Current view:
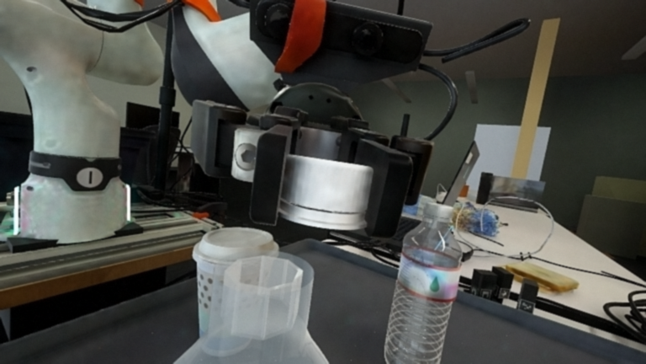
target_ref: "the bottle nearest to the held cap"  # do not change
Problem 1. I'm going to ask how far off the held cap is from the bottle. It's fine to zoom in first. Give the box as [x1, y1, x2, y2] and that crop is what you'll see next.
[210, 80, 470, 340]
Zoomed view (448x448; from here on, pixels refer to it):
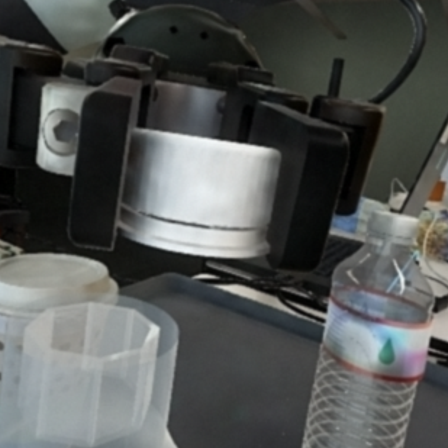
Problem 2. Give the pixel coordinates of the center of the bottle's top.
(95, 327)
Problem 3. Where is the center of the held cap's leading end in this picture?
(190, 235)
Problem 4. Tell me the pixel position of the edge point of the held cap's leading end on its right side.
(270, 246)
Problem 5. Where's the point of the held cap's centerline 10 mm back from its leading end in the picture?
(199, 177)
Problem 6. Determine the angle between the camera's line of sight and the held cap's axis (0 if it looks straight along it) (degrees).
77
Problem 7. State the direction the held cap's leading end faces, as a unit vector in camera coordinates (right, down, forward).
[-0.15, 0.98, 0.09]
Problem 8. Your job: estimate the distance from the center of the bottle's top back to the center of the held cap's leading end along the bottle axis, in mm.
16
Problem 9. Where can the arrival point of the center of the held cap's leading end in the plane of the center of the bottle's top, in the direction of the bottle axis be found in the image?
(178, 327)
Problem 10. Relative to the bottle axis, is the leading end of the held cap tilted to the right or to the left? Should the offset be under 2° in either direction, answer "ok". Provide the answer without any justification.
ok
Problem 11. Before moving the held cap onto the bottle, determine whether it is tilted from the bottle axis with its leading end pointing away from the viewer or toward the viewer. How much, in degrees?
1° toward
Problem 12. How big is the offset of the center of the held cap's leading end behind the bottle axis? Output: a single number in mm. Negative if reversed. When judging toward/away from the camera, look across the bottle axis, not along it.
3
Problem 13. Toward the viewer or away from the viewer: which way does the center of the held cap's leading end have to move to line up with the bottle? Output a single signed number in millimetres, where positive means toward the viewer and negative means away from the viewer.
3
